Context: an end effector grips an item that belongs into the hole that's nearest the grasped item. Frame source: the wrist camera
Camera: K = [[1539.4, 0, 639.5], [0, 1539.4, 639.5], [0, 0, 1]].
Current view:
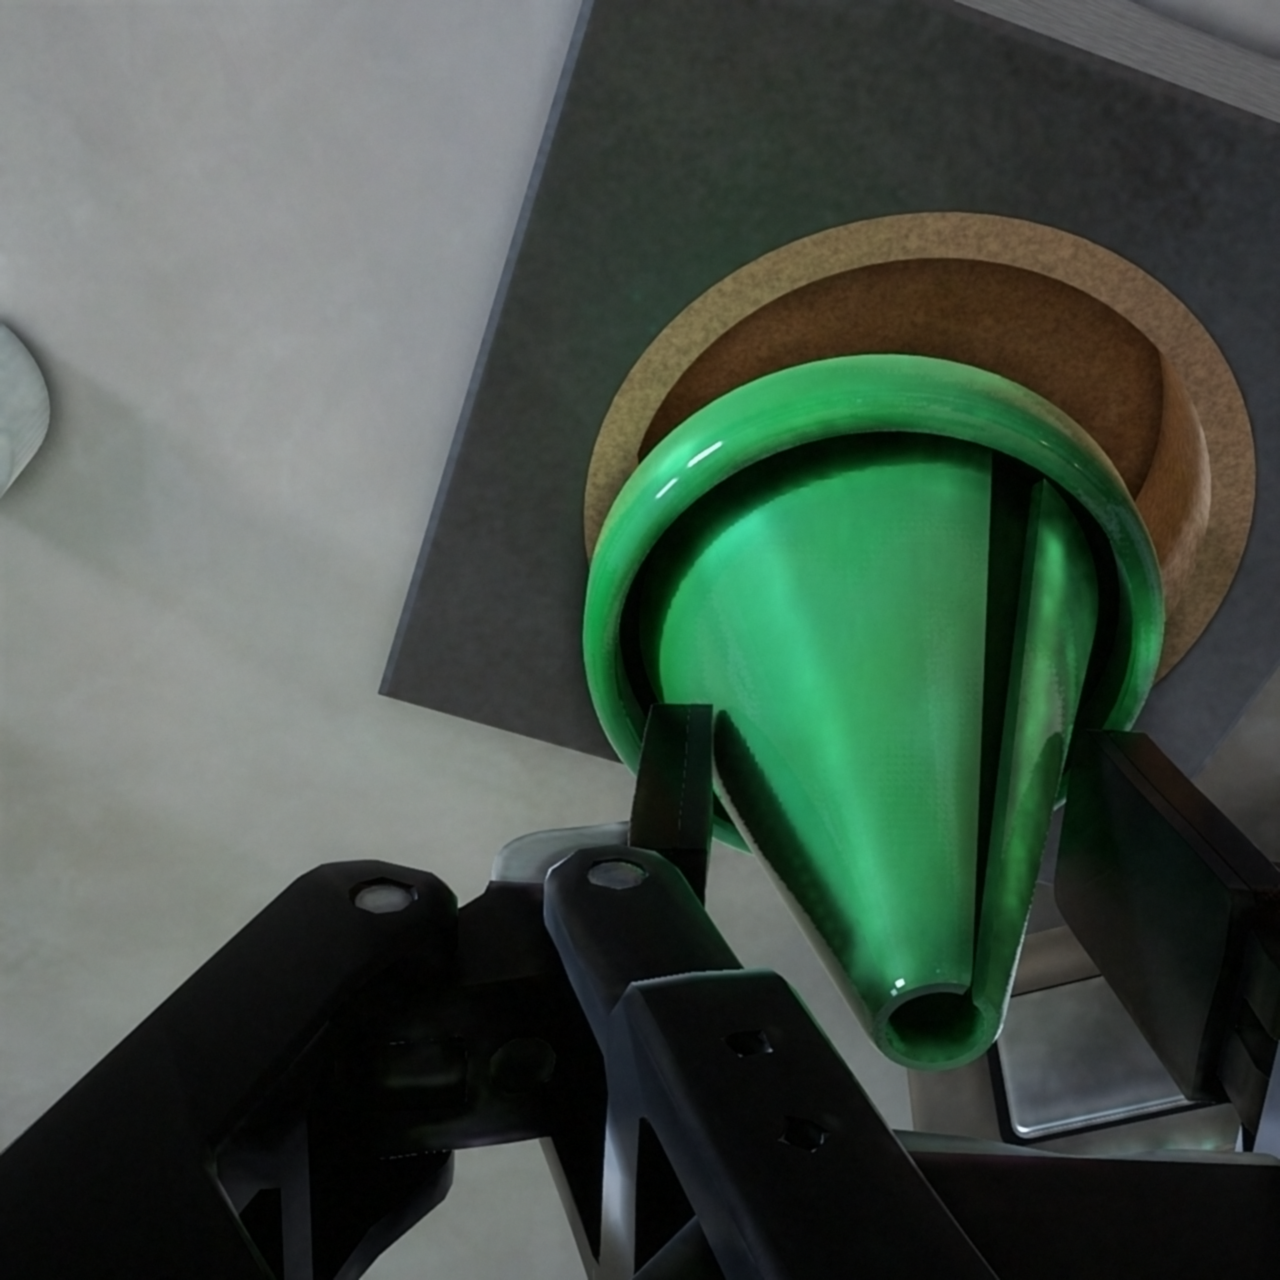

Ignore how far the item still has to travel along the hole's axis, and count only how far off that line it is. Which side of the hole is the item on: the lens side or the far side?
the far side
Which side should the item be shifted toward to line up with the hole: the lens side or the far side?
the lens side
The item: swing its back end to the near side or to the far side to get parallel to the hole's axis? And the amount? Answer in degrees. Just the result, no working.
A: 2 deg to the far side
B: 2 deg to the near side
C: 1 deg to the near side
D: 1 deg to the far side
A
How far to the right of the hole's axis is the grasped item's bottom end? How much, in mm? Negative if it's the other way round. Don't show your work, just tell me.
-7.4
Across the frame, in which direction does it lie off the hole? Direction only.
left
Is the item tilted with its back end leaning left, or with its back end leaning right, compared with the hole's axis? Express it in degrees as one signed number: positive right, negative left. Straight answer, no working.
2
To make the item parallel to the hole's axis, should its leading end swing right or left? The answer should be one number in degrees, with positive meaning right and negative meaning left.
2
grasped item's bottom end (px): (863, 612)
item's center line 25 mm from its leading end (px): (884, 731)
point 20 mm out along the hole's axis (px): (929, 626)
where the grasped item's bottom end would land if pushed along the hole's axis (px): (862, 603)
